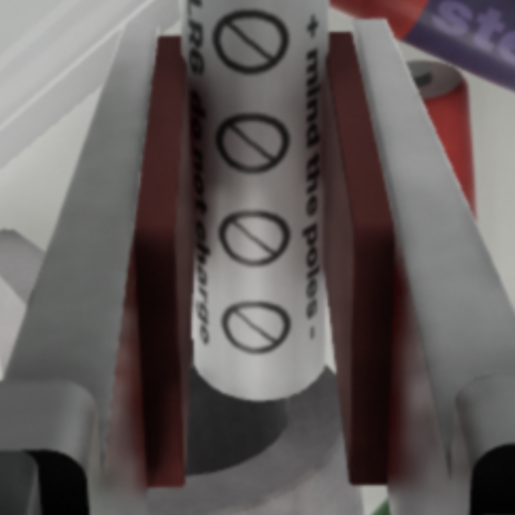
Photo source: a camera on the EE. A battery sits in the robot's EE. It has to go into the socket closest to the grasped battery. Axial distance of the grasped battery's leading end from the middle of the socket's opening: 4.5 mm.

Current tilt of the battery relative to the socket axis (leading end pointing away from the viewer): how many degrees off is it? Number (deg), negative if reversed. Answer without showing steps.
3
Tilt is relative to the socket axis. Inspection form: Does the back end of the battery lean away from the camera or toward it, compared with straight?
The back end leans 3° toward the camera.
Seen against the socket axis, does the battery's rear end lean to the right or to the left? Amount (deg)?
right, 7 degrees
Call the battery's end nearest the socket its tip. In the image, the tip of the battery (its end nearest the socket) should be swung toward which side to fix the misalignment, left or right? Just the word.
right
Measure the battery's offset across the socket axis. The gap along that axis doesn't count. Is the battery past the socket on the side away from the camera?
No
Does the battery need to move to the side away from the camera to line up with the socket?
Yes
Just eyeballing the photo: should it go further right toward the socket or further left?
It should go further left.
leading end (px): (260, 375)
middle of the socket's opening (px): (199, 417)
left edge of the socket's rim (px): (108, 433)
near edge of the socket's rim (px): (207, 473)
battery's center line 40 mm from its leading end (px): (254, 26)
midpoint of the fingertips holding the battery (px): (256, 137)
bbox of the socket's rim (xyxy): [108, 364, 291, 476]
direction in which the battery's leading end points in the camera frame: [0.03, 0.90, 0.44]
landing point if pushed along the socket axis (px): (266, 410)
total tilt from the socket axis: 7 degrees
